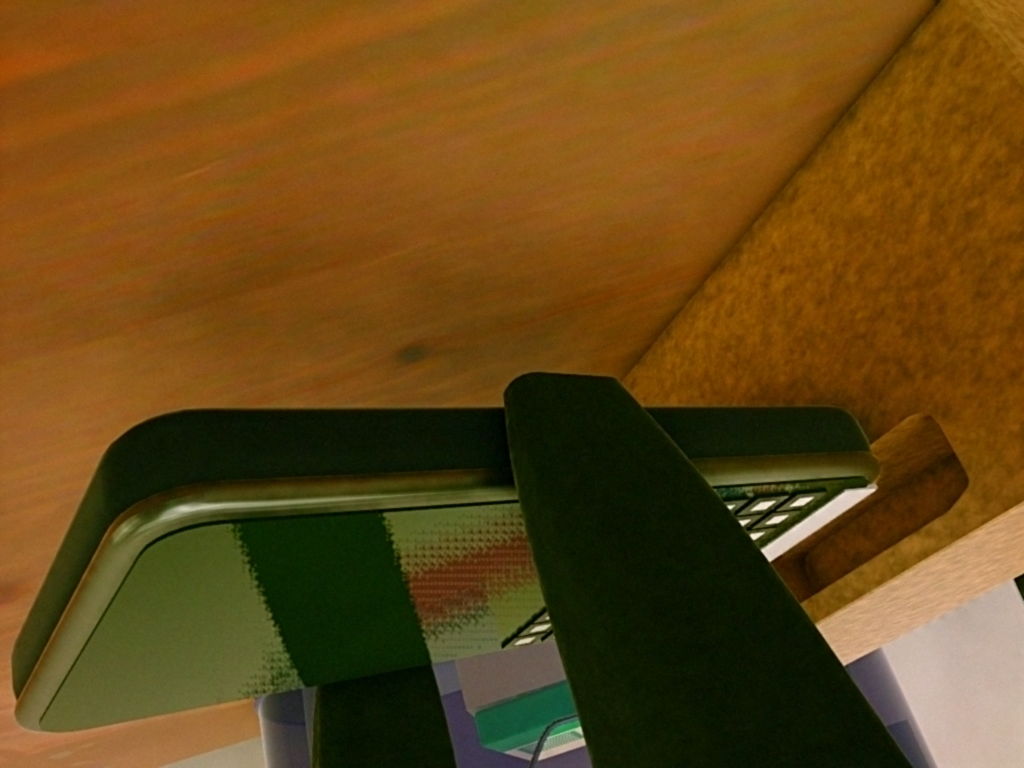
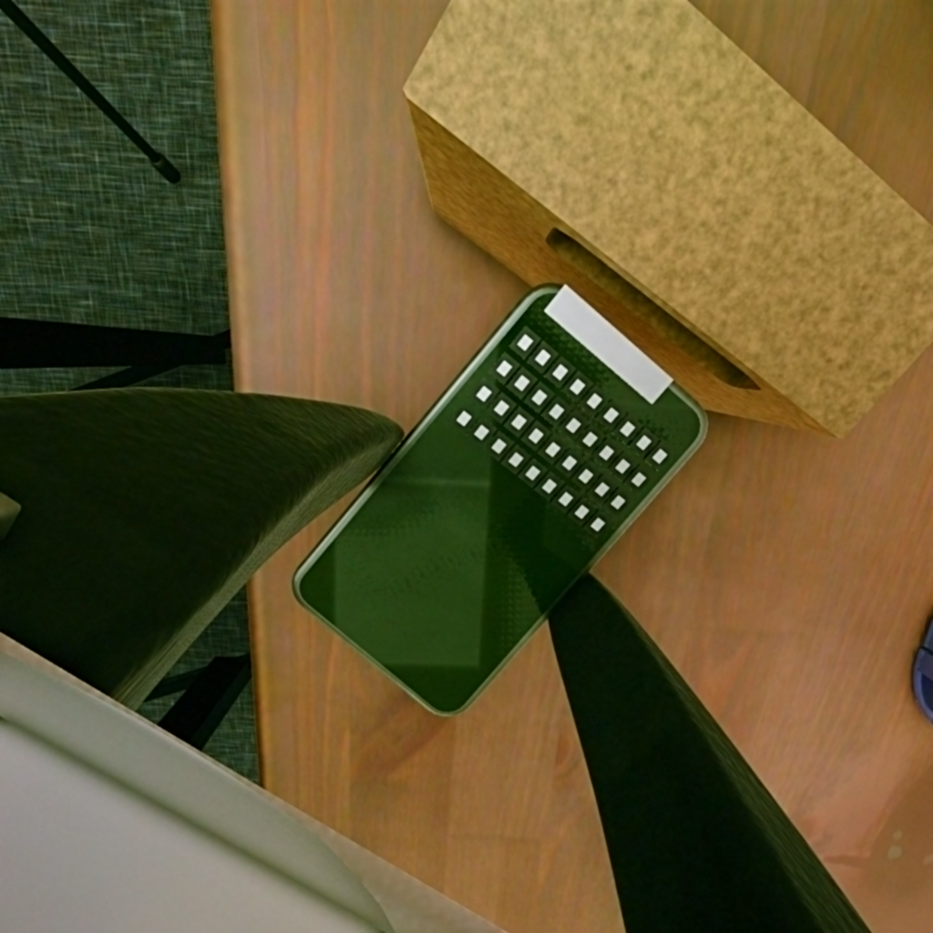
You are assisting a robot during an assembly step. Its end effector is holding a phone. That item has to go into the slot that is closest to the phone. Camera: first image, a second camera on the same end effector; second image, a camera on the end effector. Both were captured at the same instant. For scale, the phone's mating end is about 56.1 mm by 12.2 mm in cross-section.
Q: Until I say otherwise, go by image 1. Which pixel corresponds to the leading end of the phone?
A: [770, 521]
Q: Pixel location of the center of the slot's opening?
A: [819, 537]
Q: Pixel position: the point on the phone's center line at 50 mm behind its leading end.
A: [499, 552]
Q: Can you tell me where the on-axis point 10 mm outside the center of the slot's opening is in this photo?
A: [772, 543]
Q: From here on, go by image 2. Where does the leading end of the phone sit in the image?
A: [629, 345]
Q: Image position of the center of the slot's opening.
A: [651, 314]
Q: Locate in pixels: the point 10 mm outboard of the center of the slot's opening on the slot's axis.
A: [623, 352]
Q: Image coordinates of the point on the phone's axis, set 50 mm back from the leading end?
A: [498, 505]
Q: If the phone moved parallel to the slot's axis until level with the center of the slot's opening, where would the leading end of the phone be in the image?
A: [649, 320]
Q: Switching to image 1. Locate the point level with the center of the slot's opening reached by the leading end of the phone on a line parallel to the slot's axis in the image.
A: [803, 517]
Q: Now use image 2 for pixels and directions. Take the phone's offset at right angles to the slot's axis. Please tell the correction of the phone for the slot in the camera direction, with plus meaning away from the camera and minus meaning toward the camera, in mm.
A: -4.4 mm
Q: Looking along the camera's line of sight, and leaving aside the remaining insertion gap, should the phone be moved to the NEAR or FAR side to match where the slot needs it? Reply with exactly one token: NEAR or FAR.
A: NEAR
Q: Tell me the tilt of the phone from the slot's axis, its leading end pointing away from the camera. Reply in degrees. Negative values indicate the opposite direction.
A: 3
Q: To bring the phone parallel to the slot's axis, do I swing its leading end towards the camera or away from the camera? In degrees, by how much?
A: towards, 3°
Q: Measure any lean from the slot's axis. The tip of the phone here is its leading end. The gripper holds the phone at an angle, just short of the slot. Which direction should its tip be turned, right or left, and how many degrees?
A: Left, 2 degrees
